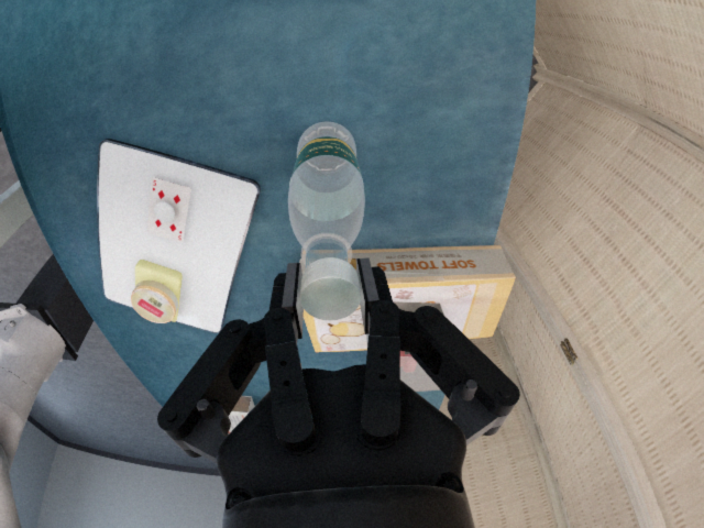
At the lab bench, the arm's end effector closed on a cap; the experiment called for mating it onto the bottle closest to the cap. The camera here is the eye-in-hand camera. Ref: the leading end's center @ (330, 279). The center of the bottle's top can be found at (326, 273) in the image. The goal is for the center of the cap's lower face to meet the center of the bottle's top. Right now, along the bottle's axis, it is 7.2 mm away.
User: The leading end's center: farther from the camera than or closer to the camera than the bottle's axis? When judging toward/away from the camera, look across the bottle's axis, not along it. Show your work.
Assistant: Leading end at (330, 279), bottle at (326, 273)
Gap along the axis ≈ 7.2 mm
Pushed straight on, it lands at (329, 271)
Its miss has a component of 2.5 px closer to the camera
Scale that way ≈ 1.35 px/mm
Offset = 2.5 / 1.35 = 1.9 mm
Answer: Closer
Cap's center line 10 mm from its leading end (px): (330, 292)
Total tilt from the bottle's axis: 1 degree
